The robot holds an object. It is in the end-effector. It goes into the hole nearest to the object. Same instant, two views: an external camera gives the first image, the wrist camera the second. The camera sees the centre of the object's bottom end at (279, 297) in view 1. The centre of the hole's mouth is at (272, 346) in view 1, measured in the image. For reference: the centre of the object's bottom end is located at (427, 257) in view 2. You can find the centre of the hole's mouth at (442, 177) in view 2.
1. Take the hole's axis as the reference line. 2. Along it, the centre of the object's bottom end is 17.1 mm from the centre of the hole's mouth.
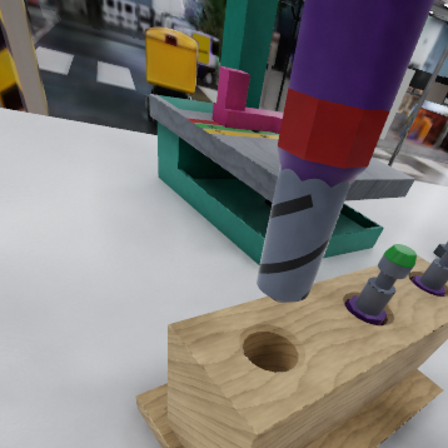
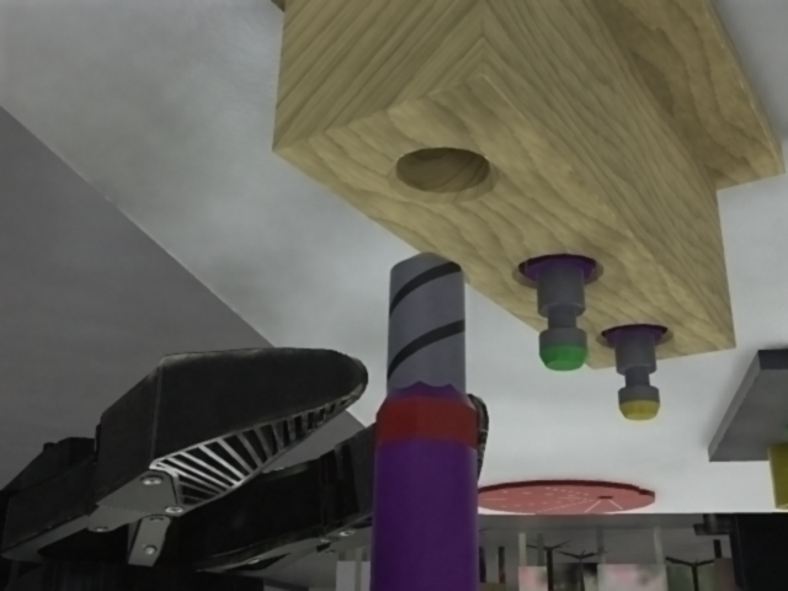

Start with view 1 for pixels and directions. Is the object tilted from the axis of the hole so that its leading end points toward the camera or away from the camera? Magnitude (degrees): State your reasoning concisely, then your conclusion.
If it were straight, the object would be seen about 60° from end-on
It's seen about 58° from end-on
Its tail end leans 60 - 58 = 2° toward the camera, so its leading end points away from the camera
Answer: away, 2°

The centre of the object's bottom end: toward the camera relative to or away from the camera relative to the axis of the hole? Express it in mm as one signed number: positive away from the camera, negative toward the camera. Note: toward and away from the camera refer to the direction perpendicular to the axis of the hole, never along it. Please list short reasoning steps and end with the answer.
View 1: leading end at (279, 297), hole at (272, 346)
View 2: leading end at (427, 257), hole at (442, 177)
Let g be the gap along the axis, d the offset away from view 1's camera, and s the offset to the right in view 1
s ≈ -2.7 mm
In view 1 it looks 10.8 mm out along the axis: 0.77 g + 0.63 d + 0.01 s = 10.8
In view 2 it looks -2.3 mm across the axis (right is positive): 0.92 d - 0.39 s = -2.3
Solving: g = 17.0 mm, d = -3.6 mm
Answer: -3.6
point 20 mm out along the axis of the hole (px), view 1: (298, 282)
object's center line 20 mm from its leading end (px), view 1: (309, 196)
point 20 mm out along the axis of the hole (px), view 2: (441, 283)
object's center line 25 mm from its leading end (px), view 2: (425, 405)
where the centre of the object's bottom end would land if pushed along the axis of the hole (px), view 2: (428, 165)
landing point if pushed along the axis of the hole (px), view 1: (260, 351)

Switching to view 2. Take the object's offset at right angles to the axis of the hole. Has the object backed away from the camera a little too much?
No

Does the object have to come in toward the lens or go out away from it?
out
